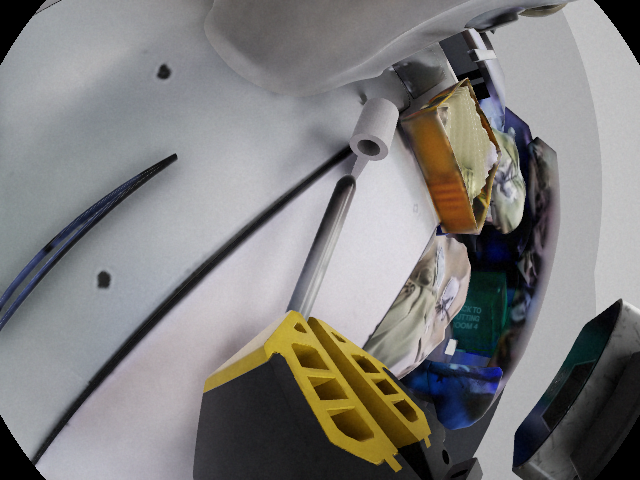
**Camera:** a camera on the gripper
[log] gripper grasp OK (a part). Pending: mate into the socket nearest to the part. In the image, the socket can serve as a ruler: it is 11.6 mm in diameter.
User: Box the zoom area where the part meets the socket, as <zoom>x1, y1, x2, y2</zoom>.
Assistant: <zoom>290, 110, 430, 250</zoom>
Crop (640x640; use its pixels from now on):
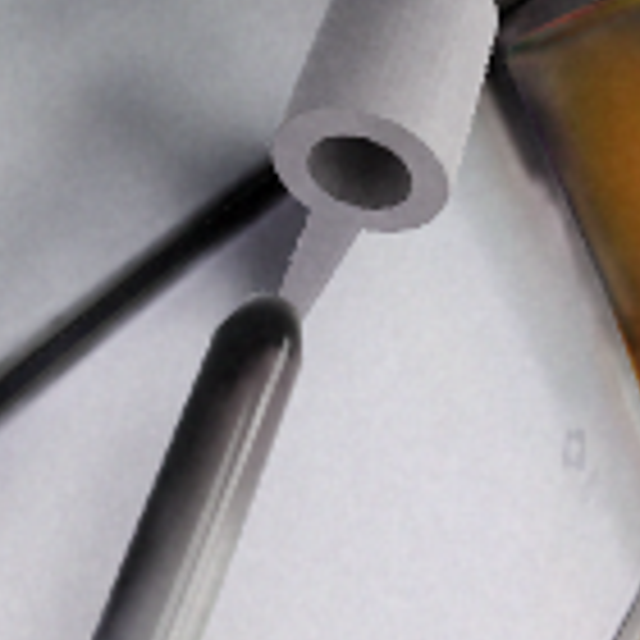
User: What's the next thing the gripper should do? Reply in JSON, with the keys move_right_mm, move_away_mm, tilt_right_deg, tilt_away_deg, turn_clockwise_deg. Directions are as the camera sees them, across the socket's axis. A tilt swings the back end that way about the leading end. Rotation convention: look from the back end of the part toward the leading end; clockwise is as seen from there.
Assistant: {"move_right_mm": 3.7, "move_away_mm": -3.7, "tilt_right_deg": 0, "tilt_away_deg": -1, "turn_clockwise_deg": 0}
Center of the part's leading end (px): [272, 309]
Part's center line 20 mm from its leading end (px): [208, 480]
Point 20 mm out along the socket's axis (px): [307, 321]
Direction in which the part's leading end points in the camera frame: [0.35, -0.90, 0.26]
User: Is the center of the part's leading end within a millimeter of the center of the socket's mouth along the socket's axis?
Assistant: No
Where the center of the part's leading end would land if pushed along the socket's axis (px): [319, 182]
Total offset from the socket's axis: 5.2 mm
